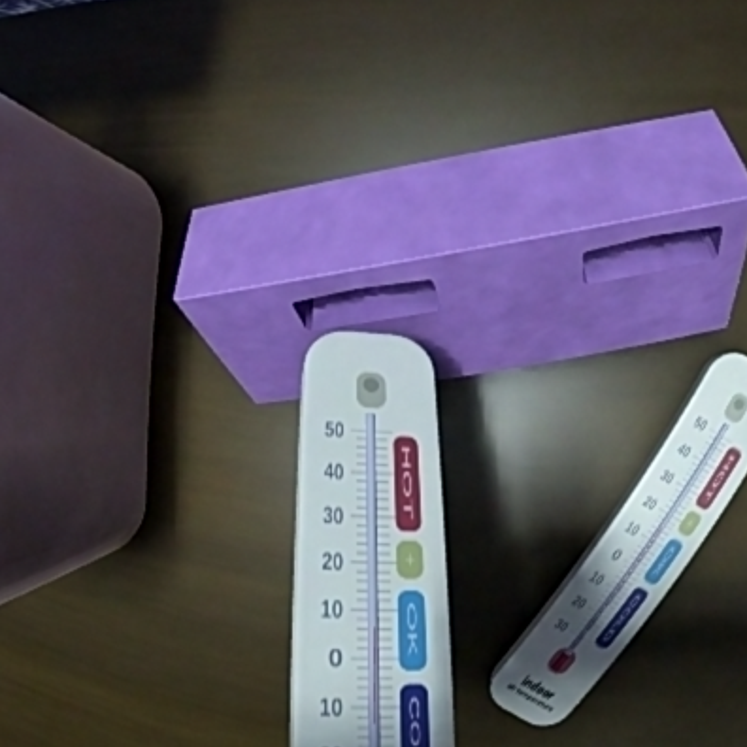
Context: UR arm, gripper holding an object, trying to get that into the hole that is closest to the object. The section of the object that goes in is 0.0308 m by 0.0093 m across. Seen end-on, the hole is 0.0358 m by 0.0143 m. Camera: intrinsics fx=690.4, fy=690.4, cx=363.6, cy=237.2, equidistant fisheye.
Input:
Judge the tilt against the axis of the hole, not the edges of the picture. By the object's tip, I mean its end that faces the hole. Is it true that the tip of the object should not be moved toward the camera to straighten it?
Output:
Yes
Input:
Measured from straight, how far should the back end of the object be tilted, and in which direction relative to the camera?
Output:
2°, toward the camera
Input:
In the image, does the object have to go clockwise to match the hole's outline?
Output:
No.
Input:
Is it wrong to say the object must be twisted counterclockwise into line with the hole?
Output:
No
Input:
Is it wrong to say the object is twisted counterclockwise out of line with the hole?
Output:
Yes
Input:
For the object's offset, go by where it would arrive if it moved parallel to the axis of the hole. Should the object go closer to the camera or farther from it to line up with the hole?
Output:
Closer
